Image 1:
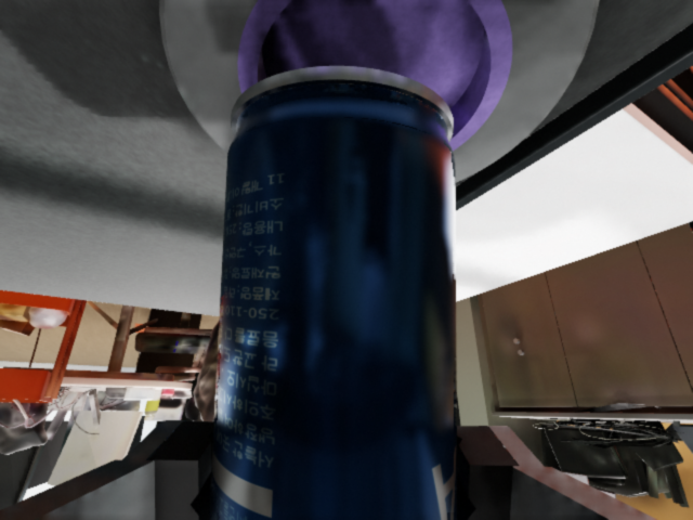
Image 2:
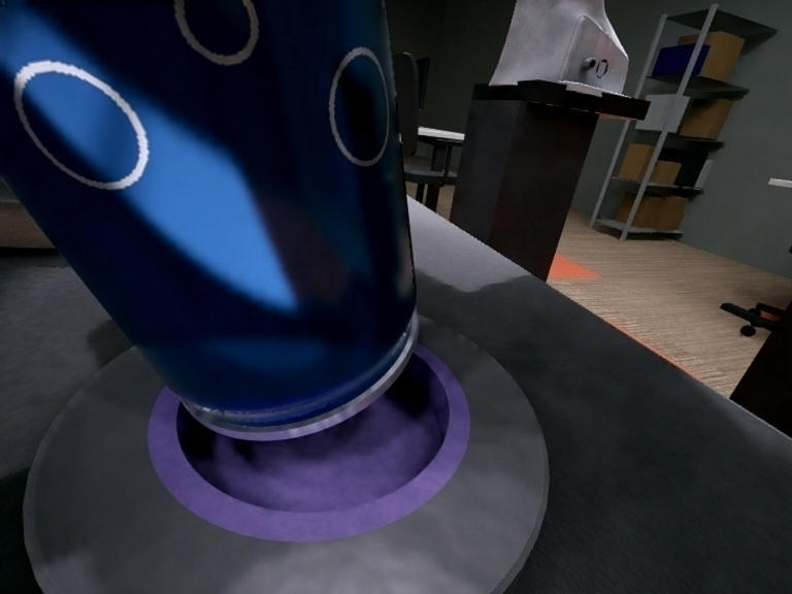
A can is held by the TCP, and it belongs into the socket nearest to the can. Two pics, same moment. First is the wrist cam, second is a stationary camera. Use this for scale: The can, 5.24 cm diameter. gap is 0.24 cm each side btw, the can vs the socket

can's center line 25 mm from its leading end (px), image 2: [265, 235]
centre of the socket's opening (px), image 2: [323, 390]
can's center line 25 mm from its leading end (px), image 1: [340, 233]
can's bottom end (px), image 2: [302, 334]
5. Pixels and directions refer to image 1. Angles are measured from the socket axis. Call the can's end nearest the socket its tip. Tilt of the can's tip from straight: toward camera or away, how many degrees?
Toward, 19°
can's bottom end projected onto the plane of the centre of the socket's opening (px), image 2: [302, 375]
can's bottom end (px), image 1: [342, 132]
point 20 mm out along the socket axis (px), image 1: [374, 159]
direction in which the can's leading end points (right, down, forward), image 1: [0.02, -1.00, 0.08]
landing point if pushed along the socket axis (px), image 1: [342, 98]
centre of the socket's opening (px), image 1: [371, 97]
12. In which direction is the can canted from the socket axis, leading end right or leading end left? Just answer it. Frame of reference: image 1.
right
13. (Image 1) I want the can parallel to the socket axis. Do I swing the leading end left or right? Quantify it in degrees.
2 deg left
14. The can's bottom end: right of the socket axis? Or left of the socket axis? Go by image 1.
left
